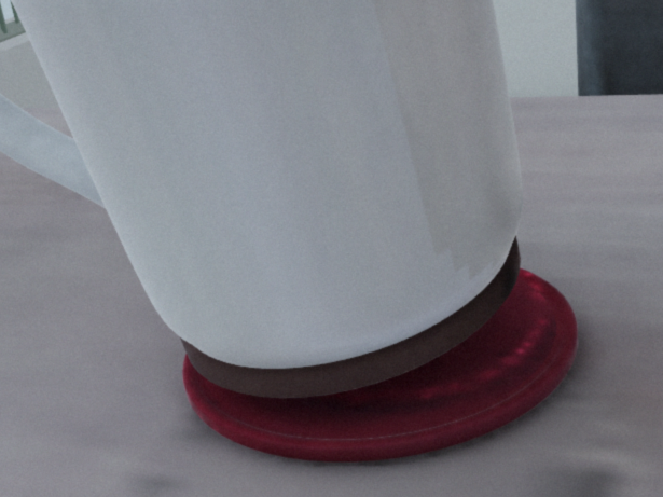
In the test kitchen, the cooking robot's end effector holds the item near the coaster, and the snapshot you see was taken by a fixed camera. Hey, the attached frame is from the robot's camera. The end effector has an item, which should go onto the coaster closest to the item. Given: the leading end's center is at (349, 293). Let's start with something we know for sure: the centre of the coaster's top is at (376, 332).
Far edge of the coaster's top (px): (363, 253)
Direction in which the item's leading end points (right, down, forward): [0.27, 0.83, 0.49]
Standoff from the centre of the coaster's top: 1.06 cm
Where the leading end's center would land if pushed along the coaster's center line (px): (356, 335)
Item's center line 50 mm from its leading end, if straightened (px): (315, 67)
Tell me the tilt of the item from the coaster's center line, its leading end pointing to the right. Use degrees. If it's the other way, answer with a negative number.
8
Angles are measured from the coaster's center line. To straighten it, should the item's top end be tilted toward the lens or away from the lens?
Away from the lens, 3 degrees.
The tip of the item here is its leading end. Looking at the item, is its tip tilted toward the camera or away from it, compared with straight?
away
